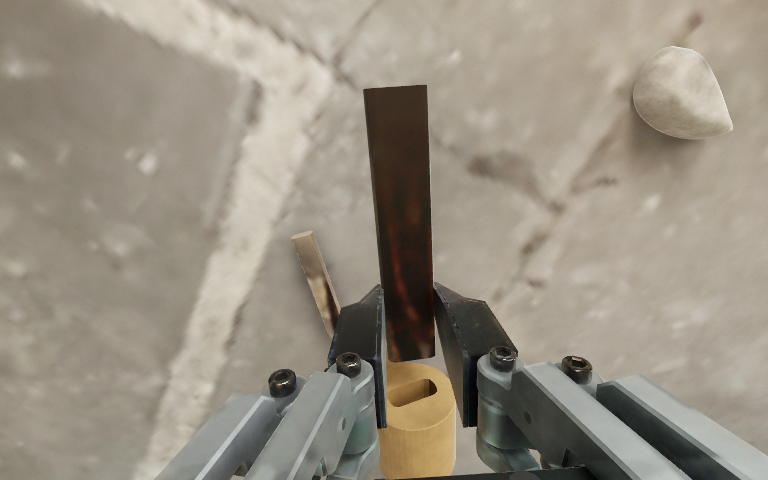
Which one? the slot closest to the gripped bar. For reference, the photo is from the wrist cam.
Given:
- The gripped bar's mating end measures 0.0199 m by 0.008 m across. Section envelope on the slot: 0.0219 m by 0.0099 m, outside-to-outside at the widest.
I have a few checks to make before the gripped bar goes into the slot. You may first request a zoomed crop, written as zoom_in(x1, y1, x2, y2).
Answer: zoom_in(250, 140, 580, 470)
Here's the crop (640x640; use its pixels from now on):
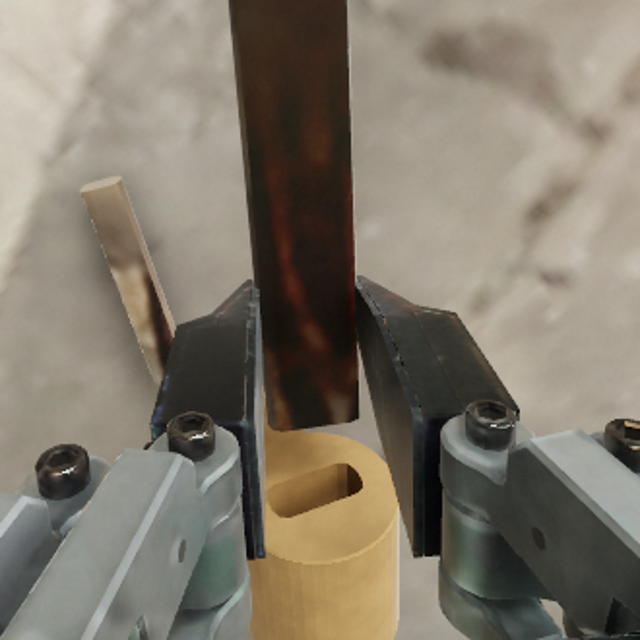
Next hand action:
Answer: Roll the gripped bar 13 deg counterclockwise, as seen from its tail end. Then slide it straight in.
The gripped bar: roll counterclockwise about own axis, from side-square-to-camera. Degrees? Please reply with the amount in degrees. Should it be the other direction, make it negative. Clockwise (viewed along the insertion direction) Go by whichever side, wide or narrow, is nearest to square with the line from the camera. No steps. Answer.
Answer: 9
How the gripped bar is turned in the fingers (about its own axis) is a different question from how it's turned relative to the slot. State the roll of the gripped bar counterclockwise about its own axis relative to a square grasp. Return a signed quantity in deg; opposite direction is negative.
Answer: 7
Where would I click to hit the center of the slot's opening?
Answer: (314, 489)
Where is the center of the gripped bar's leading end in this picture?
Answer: (313, 414)
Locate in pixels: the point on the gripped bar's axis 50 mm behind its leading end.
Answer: (300, 194)
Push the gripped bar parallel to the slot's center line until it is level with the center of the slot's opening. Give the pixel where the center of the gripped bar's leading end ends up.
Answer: (317, 490)
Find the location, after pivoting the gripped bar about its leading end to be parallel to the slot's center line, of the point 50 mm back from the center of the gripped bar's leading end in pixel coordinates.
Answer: (301, 194)
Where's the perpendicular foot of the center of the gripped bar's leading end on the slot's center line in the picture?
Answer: (310, 414)
